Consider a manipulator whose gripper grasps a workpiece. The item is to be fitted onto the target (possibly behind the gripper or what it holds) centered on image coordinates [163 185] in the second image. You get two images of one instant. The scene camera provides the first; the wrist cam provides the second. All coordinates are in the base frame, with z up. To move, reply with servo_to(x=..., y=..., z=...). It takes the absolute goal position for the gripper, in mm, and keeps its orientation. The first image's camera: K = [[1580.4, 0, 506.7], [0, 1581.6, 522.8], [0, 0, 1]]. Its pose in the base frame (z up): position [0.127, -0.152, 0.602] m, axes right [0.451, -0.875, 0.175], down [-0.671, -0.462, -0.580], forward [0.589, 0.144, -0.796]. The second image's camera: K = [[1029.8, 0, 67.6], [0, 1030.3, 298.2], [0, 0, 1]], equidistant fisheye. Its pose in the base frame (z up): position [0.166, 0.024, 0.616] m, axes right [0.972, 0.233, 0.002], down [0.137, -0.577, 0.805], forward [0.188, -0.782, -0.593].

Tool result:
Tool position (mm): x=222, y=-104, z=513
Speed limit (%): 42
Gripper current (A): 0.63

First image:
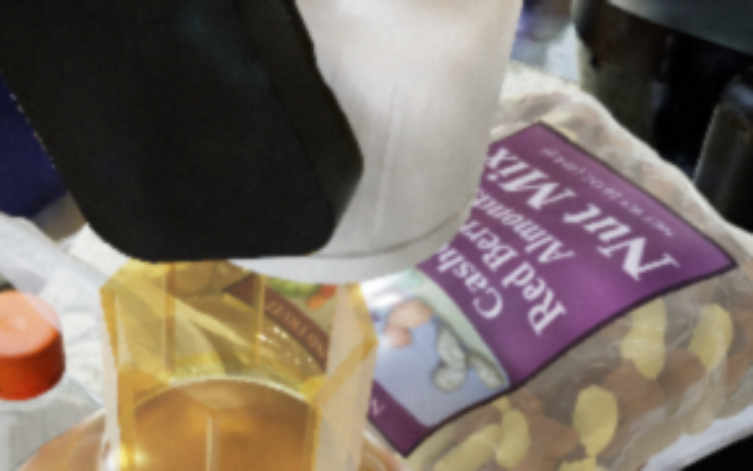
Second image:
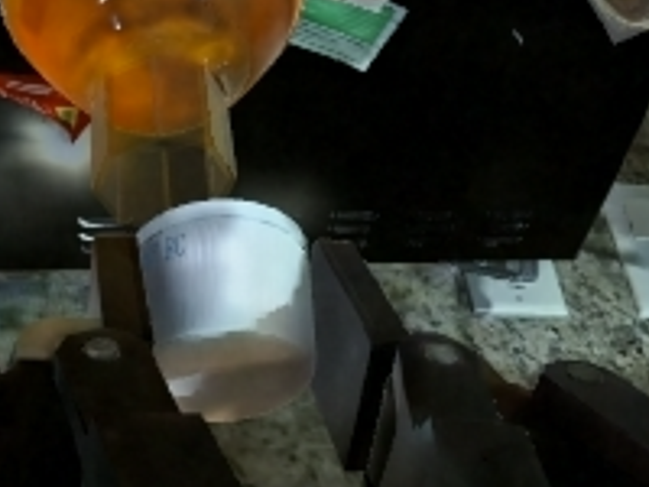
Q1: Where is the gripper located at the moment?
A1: x=222, y=-104, z=513
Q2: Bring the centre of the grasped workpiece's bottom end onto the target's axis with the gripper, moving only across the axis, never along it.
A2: servo_to(x=213, y=-103, z=513)
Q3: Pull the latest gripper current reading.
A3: 0.63 A
